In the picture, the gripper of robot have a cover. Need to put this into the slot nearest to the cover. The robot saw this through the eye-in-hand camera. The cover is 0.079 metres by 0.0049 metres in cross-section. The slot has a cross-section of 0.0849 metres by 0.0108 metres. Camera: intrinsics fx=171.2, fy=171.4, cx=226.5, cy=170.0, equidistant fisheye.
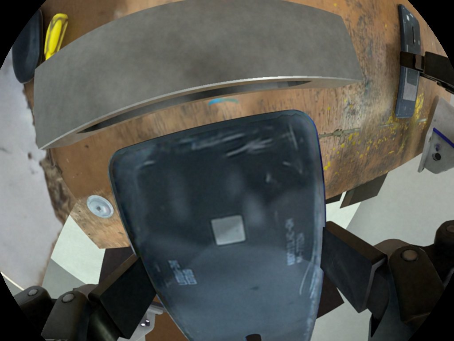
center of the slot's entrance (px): x=193, y=97
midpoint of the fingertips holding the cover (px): x=233, y=255
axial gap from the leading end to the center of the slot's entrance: 9.9 mm
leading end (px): x=200, y=126
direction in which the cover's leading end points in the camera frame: [-0.21, -0.97, -0.11]
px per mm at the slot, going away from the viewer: 0.7
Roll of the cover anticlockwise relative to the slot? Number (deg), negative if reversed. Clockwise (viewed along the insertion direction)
9
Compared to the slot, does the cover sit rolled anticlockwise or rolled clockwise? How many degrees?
9° anticlockwise
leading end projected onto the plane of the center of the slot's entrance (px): x=194, y=98
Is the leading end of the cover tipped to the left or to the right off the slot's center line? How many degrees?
1° right
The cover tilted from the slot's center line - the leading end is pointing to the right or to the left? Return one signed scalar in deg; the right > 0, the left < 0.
1
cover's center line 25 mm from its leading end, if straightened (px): x=216, y=196
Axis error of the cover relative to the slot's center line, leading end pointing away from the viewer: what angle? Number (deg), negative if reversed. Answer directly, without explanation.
7
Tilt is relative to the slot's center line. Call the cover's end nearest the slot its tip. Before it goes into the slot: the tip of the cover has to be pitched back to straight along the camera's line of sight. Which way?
Toward the lens
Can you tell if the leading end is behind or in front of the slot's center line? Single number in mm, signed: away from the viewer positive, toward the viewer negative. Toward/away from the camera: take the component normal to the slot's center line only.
2.0
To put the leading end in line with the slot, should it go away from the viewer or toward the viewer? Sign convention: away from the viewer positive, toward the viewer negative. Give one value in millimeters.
-2.0
